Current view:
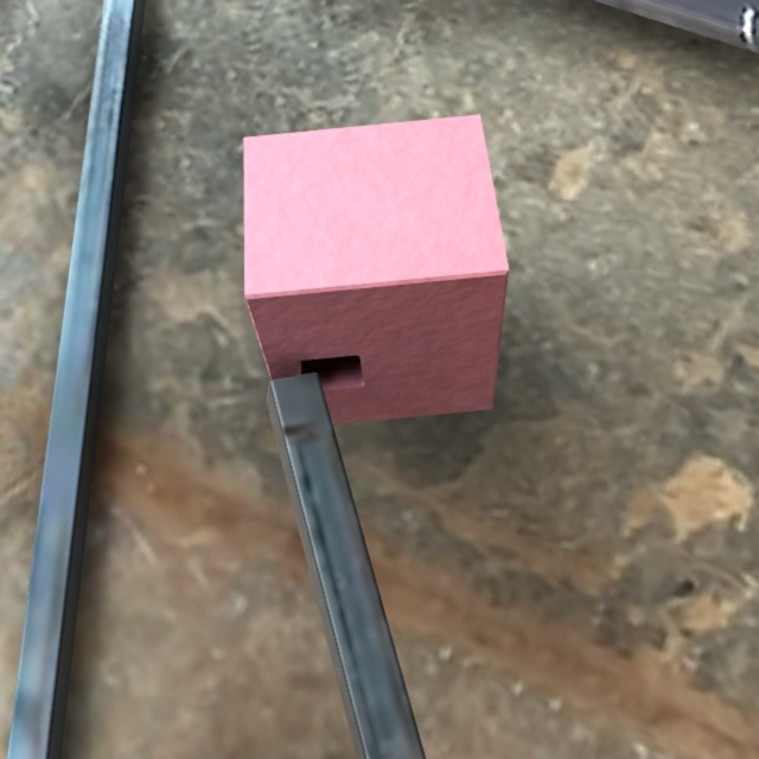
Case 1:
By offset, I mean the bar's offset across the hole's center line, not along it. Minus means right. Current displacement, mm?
8.8 mm
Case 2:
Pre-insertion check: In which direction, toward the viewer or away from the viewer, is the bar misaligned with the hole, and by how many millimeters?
Toward the viewer, 2.9 mm
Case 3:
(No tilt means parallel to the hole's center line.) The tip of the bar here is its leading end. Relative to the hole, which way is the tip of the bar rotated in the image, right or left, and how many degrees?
Left, 11.6 degrees
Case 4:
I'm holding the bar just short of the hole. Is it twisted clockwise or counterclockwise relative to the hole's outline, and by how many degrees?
Clockwise, 12.7 degrees.
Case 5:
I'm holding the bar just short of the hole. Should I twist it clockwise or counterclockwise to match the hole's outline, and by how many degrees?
Counterclockwise, 12.7 degrees.
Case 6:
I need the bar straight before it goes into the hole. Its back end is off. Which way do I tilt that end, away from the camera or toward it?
Toward the camera.
